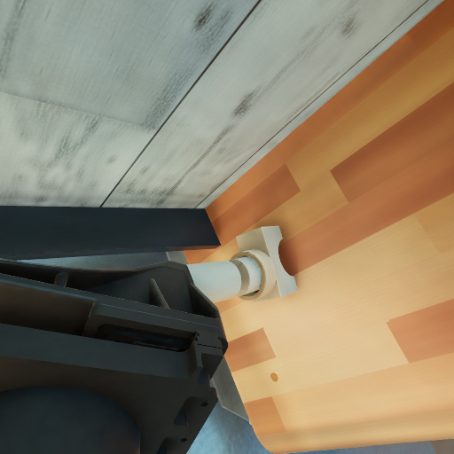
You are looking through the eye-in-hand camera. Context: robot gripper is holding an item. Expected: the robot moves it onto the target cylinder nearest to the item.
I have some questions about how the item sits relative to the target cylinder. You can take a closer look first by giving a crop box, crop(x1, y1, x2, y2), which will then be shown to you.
crop(170, 230, 270, 330)
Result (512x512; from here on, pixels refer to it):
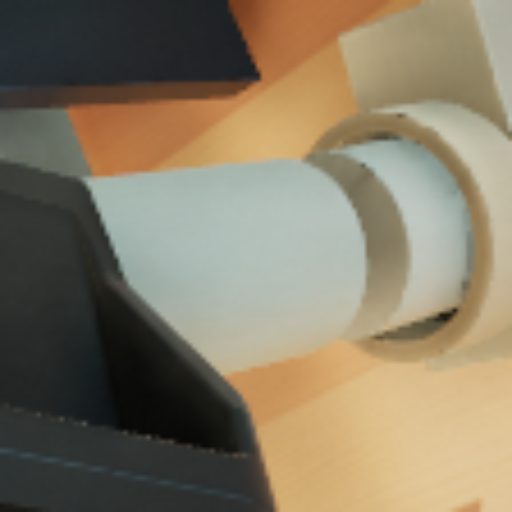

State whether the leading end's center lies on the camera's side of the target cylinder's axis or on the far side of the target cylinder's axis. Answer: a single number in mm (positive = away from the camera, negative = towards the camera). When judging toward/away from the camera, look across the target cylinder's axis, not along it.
1
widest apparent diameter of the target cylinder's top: 192 px
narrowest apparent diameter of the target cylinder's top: 143 px
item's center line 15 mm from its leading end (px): (221, 267)
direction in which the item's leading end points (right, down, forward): [0.65, 0.01, 0.76]
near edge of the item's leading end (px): (364, 236)
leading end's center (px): (290, 255)
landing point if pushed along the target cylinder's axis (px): (330, 245)
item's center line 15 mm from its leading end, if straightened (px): (220, 273)
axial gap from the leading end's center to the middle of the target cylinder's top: 9 mm
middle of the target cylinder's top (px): (333, 246)
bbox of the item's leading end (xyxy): [219, 158, 367, 353]
